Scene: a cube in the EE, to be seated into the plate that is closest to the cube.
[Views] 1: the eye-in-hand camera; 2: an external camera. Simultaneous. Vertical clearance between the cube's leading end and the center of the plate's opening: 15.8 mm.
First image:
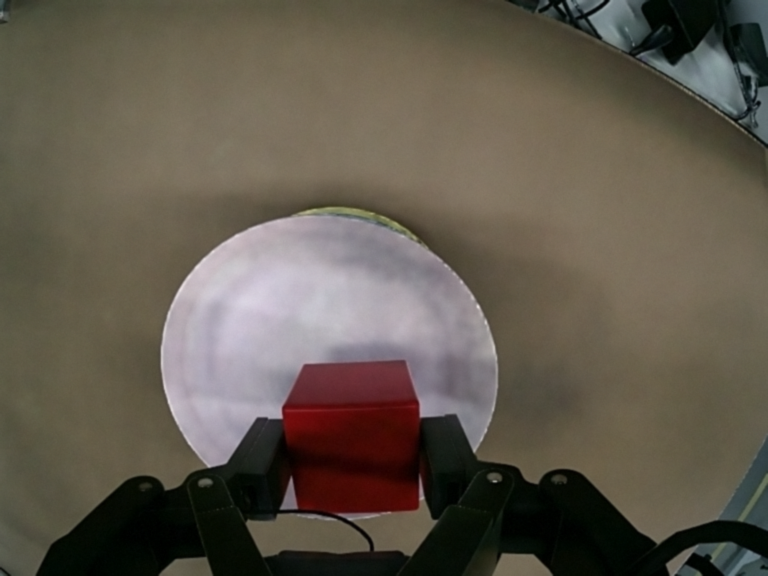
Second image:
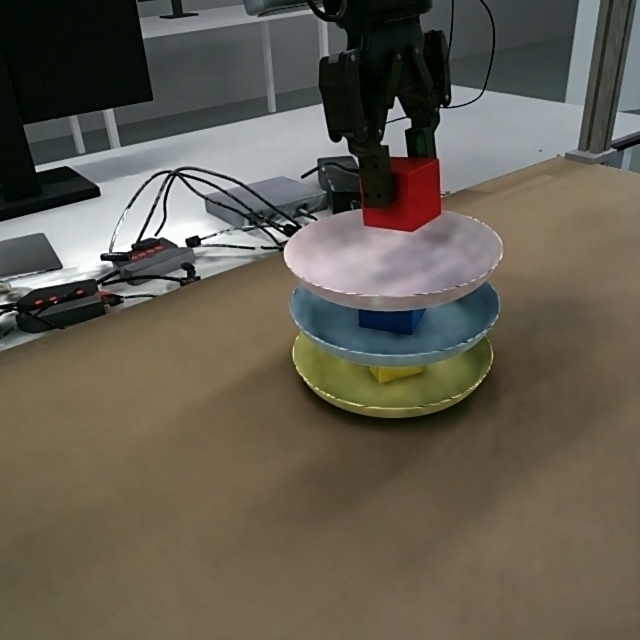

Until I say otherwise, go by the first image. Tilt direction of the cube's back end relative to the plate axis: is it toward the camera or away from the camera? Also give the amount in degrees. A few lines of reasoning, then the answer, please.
If it were straight, the cube would be seen about 31° from end-on
It's seen about 25° from end-on
Its back end leans 31 - 25 = 6° toward the camera, so its leading end points away from the camera
Answer: 6 deg toward
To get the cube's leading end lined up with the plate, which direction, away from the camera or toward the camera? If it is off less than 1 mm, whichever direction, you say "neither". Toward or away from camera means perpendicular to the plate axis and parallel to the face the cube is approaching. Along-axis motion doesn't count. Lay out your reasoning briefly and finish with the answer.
The first image: leading end at [357, 409], plate at [321, 394]
The second image: leading end at [402, 221], plate at [390, 245]
Let g be the gap along the axis, d the offset away from the first image's camera, and s the offset to the right in the first image
s ≈ 18.9 mm
In the first image it looks 2.8 mm out along the axis: 0.5 g + 0.86 d - 0.08 s = 2.8
In the second image it looks 21.1 mm out along the axis: 0.91 g - 0.29 d + 0.29 s = 21.1
Solving: g = 15.8 mm, d = -4.2 mm
Answer: away
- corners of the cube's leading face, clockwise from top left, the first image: [302, 362], [406, 358], [408, 450], [312, 453]
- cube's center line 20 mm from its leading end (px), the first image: [356, 428]
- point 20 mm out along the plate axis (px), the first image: [316, 414]
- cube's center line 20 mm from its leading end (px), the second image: [401, 198]
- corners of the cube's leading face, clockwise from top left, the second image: [363, 227], [393, 210], [442, 215], [412, 233]
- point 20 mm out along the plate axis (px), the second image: [390, 224]
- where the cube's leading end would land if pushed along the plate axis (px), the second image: [402, 238]
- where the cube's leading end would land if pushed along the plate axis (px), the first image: [358, 393]
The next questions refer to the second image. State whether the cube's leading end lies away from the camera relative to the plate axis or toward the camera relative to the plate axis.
away
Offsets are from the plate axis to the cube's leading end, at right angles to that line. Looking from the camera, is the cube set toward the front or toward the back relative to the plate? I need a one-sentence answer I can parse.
It is set toward the back.
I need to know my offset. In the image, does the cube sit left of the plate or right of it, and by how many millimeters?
Right of it, 10.3 mm
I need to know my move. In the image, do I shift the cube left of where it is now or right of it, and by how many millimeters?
Left of it, 10.3 mm
